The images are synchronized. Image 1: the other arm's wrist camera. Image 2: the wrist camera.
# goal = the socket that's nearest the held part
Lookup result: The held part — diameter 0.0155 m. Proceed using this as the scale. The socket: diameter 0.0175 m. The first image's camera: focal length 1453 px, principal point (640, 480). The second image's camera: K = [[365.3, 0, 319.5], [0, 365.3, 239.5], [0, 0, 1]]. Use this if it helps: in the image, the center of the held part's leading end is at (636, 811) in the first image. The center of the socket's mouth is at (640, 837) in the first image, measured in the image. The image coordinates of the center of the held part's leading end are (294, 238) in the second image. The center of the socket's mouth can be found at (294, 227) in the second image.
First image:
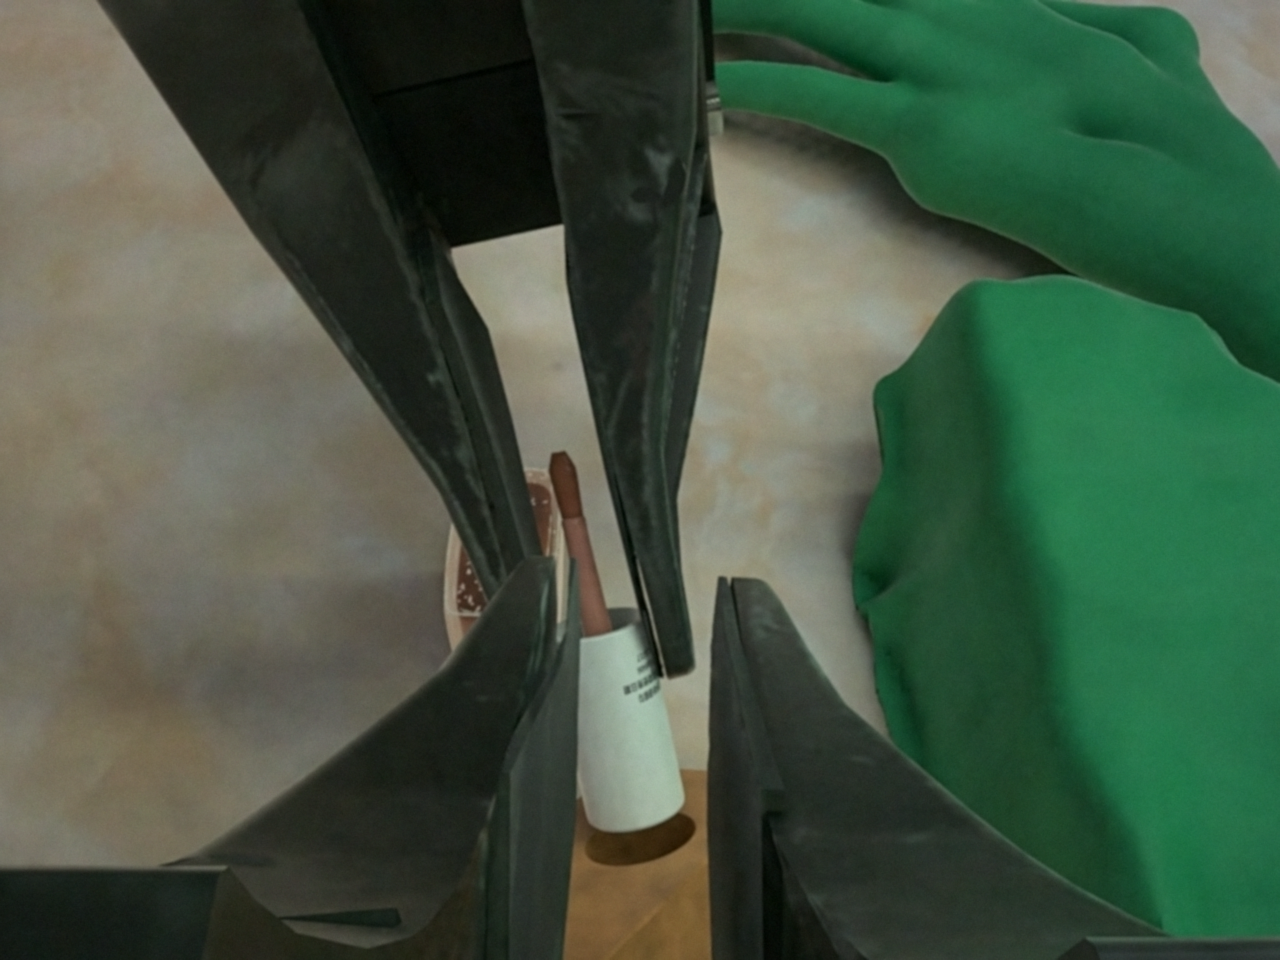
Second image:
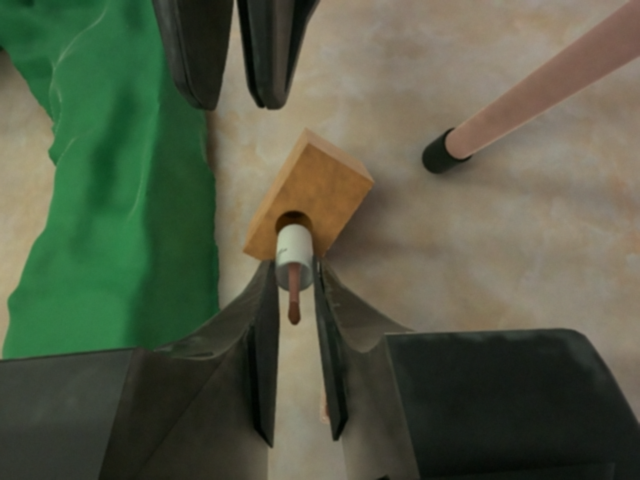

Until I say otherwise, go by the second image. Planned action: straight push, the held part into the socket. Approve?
Not yet. Move the held part 4.6 mm to the near side. Then push it straight in.
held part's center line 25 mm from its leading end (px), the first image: (604, 661)
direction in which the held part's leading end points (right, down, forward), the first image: [0.20, 0.96, 0.19]
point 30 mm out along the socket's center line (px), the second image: (294, 261)
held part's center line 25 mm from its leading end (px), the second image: (294, 267)
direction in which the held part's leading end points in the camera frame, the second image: [-0.06, -0.47, 0.88]
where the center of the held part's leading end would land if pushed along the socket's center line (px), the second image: (294, 236)
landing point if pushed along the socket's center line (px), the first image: (639, 824)
